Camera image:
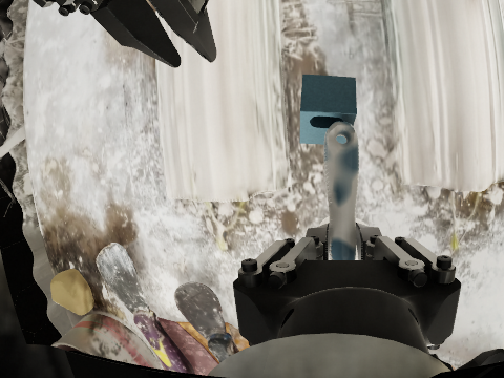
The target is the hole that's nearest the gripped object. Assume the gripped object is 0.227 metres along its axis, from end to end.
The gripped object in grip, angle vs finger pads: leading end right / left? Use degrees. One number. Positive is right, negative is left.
0
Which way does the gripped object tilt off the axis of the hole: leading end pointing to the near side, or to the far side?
near side
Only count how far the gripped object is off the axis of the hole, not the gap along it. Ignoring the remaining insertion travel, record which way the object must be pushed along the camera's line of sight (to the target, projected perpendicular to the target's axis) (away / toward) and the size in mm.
Away, 3.0 mm
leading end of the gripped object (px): (341, 122)
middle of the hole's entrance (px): (326, 122)
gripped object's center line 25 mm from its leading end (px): (342, 153)
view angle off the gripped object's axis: 65°
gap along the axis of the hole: 1.8 mm
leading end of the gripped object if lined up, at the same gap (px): (326, 124)
